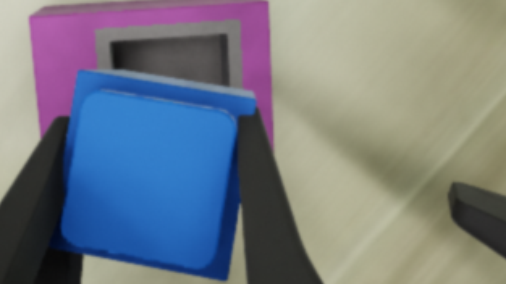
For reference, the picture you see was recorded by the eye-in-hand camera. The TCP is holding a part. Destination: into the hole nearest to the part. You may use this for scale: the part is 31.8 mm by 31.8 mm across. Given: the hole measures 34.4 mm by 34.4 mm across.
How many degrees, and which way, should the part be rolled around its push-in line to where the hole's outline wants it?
12° counterclockwise.

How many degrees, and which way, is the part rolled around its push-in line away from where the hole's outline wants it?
12° clockwise.

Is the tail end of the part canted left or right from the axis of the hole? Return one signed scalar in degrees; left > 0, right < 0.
+10

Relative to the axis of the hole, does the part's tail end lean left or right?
Left

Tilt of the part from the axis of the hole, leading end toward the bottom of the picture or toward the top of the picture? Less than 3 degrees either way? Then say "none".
Down

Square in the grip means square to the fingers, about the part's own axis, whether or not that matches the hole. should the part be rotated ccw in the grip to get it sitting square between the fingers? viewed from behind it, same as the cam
yes

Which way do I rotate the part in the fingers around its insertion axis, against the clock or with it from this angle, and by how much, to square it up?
Against the clock, 11°

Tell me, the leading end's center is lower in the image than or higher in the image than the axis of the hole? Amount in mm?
3 mm lower

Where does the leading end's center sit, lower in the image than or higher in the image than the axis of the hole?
Lower
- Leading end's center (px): [175, 147]
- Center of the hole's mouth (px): [172, 95]
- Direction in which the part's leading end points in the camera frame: [0.09, 0.02, 1.00]

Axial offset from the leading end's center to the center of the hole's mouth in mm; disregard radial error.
Unclear from nearly end-on: roughly 35 to 55 mm. A look from the side would settle it.
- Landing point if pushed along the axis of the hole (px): [166, 105]
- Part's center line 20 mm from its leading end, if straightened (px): [182, 177]
